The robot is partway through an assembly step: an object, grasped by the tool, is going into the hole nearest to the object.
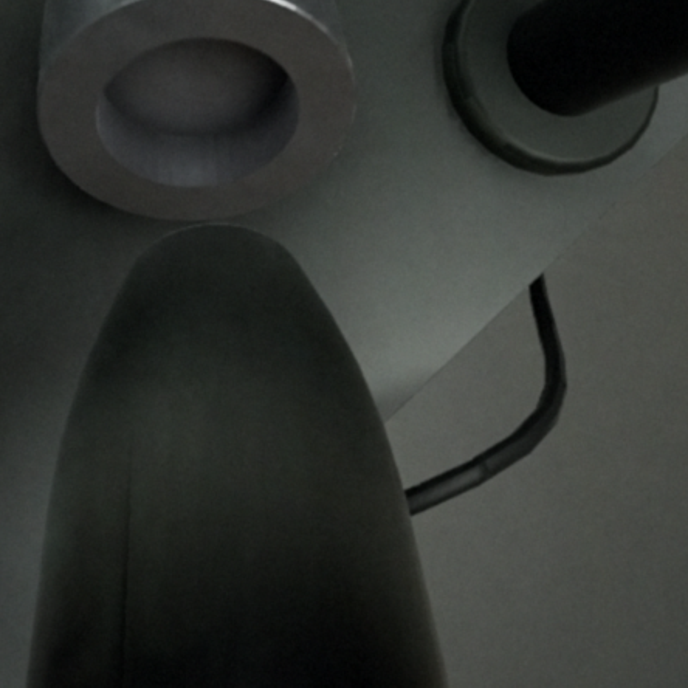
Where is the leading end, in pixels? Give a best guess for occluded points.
(213, 287)
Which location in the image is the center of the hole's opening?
(198, 117)
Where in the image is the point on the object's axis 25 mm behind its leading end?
(221, 433)
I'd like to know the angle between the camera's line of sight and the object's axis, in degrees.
42.8
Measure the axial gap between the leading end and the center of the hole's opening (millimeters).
35
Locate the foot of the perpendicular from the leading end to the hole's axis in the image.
(212, 287)
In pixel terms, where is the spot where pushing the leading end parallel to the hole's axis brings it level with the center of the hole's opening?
(199, 117)
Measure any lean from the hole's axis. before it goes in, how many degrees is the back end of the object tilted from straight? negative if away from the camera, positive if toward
+10.5°
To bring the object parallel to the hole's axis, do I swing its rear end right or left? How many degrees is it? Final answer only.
1.1 degrees right
